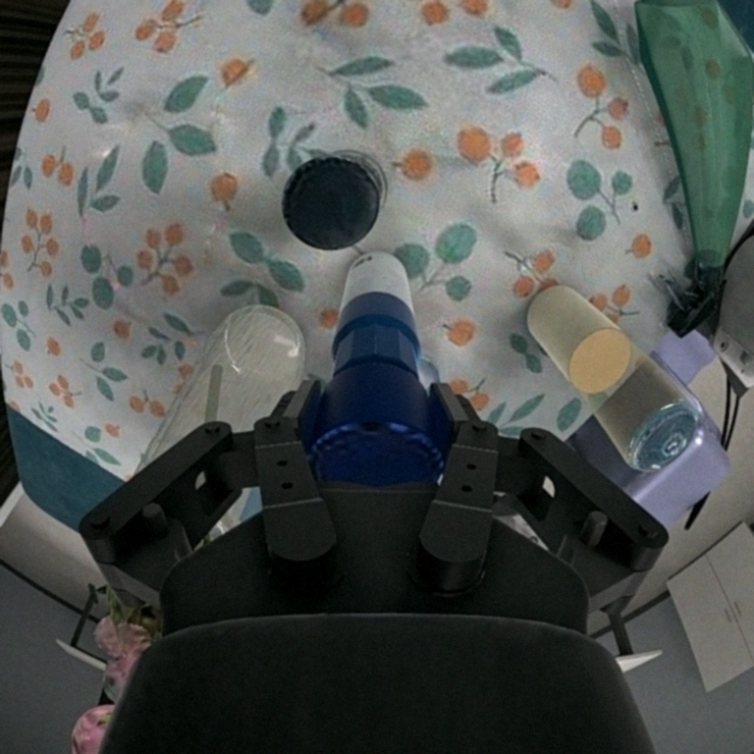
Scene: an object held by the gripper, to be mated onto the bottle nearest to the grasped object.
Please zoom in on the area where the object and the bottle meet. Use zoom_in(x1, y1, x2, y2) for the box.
zoom_in(260, 290, 480, 510)
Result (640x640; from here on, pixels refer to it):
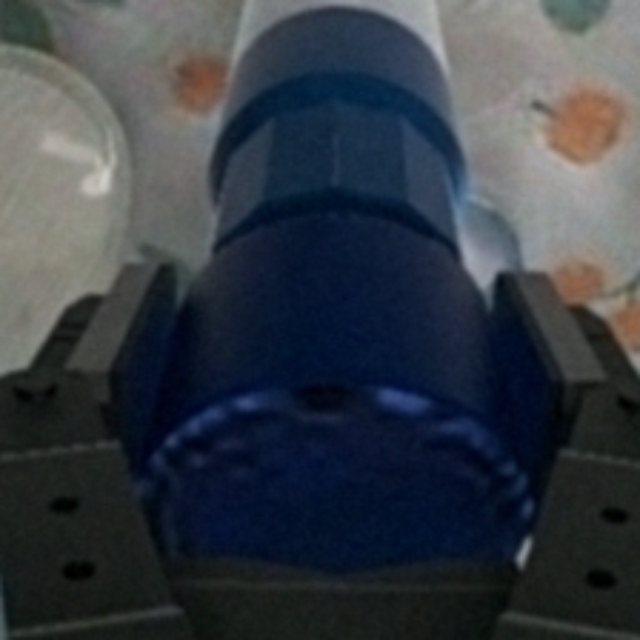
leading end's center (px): (334, 343)
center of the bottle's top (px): (335, 305)
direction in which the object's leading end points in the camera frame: [0.00, -0.60, 0.80]
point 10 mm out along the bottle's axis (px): (334, 345)
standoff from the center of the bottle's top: 9.2 mm
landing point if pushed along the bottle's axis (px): (335, 306)
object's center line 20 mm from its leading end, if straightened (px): (332, 437)
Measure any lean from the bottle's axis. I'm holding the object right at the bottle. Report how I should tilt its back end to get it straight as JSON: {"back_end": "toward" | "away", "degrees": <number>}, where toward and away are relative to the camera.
{"back_end": "toward", "degrees": 4}
